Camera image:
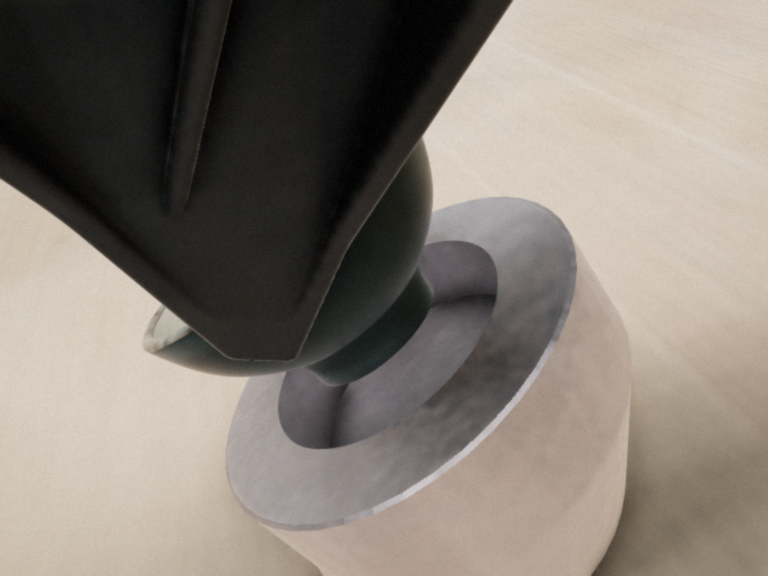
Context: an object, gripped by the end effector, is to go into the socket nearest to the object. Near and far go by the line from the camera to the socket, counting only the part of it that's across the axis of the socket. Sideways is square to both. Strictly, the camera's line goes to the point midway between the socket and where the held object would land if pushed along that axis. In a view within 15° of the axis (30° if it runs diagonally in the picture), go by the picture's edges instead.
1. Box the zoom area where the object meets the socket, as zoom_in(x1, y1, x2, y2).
zoom_in(220, 146, 650, 576)
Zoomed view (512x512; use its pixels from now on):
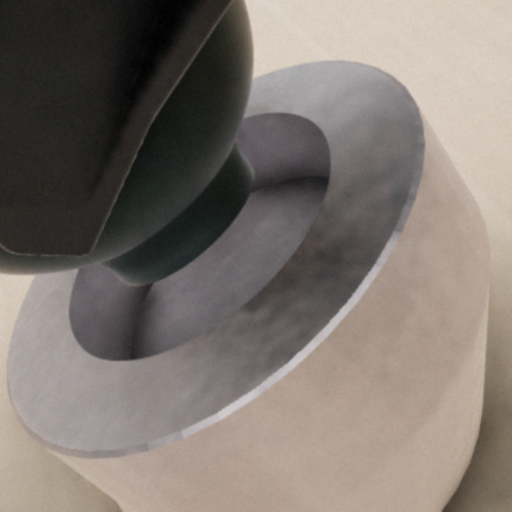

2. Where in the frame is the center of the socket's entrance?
[190, 223]

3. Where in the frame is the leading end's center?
[183, 218]

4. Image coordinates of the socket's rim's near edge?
[255, 295]

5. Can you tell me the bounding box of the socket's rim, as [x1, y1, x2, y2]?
[69, 112, 330, 360]

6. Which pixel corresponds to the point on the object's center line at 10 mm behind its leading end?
[151, 182]

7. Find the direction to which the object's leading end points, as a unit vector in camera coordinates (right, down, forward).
[0.61, 0.71, 0.35]

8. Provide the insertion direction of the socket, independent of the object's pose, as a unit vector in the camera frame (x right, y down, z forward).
[0.58, 0.68, 0.44]

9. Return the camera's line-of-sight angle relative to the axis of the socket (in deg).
61°

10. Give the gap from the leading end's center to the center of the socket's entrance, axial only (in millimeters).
4.8 mm

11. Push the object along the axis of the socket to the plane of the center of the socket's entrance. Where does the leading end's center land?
[197, 234]

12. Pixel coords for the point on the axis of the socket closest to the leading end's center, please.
[176, 208]

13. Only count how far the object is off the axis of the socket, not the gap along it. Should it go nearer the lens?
No

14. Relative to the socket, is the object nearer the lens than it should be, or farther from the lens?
Nearer

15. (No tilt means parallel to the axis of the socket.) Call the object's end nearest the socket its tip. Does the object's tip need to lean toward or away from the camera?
It needs to lean away from the camera.

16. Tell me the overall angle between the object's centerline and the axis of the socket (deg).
6°
